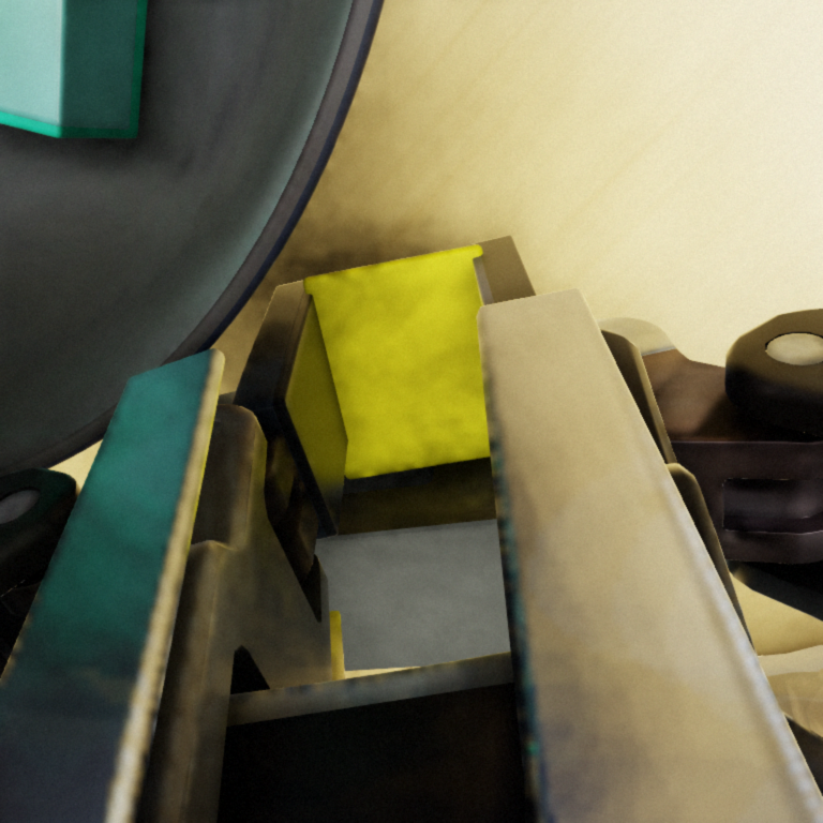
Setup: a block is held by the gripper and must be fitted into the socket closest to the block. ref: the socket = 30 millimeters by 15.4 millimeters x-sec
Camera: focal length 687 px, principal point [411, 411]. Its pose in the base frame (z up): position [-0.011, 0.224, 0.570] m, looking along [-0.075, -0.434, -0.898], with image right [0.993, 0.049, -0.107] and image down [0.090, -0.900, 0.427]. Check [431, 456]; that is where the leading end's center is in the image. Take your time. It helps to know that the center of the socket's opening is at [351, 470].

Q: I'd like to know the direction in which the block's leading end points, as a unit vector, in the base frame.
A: [0.26, -0.94, 0.21]
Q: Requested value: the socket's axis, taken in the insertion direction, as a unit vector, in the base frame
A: [0.26, -0.97, 0.00]
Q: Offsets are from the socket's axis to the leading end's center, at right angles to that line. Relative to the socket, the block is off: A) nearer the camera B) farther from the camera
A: A
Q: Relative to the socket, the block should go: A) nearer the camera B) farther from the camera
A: B
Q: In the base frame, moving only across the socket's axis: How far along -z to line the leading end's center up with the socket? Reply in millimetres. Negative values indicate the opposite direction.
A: 2.9
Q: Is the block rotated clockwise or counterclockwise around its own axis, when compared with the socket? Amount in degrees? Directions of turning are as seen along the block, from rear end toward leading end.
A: counterclockwise, 7°
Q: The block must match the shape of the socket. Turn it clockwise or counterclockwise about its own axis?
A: clockwise
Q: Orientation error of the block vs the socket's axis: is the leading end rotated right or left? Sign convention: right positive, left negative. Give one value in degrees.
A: -3
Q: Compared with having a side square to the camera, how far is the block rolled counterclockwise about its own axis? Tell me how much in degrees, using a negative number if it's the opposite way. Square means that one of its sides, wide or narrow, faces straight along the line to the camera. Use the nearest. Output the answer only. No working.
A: -4
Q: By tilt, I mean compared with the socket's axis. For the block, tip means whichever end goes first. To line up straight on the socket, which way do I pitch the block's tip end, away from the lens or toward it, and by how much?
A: Away from the lens, 12°
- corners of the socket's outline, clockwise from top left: [284, 459], [440, 438], [431, 483], [257, 504]
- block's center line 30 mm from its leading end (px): [396, 273]
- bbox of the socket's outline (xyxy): [257, 438, 440, 504]
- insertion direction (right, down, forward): [0.21, 0.89, 0.40]
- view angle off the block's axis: 74°
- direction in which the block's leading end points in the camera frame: [0.19, 0.96, 0.20]
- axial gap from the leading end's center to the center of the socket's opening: 2.0 mm
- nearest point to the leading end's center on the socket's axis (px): [348, 460]
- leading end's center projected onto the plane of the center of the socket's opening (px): [433, 467]
